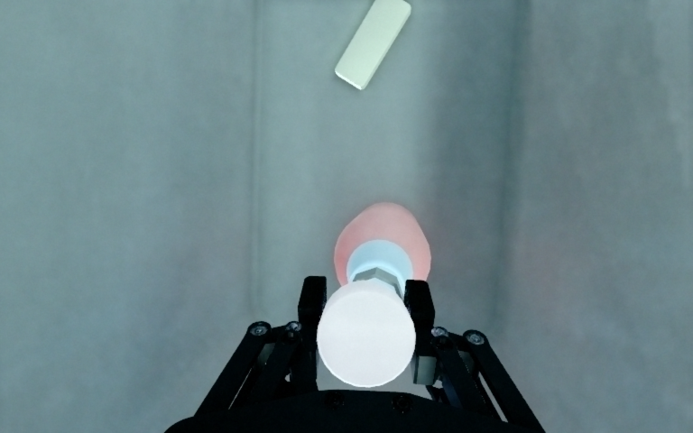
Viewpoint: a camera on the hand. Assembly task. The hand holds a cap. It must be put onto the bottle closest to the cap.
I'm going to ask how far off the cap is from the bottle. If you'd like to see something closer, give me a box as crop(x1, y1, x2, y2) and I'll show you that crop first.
crop(310, 240, 460, 390)
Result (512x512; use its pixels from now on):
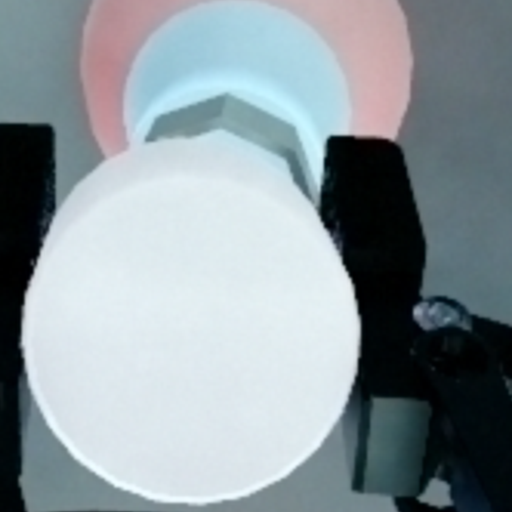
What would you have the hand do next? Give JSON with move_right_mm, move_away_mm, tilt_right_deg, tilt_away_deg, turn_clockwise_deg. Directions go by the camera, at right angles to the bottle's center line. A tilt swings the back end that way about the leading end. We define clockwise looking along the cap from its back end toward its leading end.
{"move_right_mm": 1.6, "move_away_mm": 0.2, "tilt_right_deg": -4, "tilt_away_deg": 6, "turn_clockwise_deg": 0}
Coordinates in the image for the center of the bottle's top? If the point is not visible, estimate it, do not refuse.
(216, 220)
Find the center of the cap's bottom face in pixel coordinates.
(187, 287)
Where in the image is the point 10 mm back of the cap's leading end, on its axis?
(189, 316)
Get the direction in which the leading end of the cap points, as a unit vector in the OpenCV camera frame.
[0.03, 0.01, 1.00]
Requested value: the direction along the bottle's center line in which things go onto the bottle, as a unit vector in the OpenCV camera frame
[0.12, -0.08, 0.99]
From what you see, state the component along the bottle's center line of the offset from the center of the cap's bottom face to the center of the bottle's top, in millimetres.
23.6
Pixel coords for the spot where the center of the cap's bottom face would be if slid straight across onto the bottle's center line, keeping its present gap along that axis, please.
(202, 292)
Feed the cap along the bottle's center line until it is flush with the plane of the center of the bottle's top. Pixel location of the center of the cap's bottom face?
(202, 215)
